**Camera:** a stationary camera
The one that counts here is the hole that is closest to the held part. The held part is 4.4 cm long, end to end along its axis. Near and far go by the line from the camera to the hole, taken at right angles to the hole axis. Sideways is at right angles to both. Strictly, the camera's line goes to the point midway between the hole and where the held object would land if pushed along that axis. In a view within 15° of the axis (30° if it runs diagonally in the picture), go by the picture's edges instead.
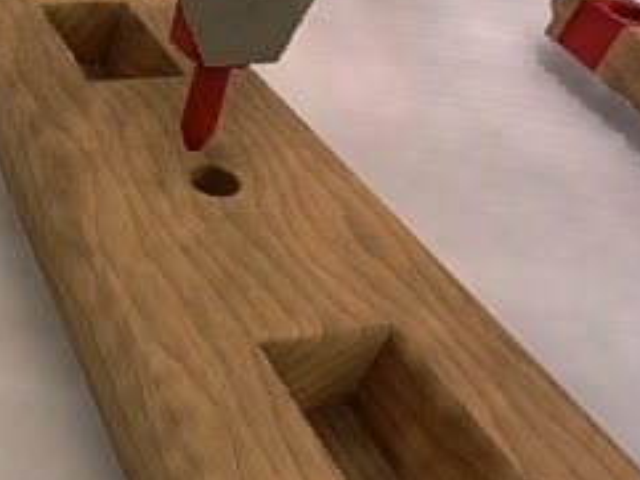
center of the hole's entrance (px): (213,180)
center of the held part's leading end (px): (192,149)
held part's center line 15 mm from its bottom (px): (209,83)
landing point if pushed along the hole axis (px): (187,164)
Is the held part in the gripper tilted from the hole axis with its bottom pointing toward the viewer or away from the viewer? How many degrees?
toward, 4°
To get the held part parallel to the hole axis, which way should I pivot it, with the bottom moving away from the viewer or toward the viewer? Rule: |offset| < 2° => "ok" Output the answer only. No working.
away
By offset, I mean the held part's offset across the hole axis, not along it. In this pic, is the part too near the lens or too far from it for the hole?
Too far
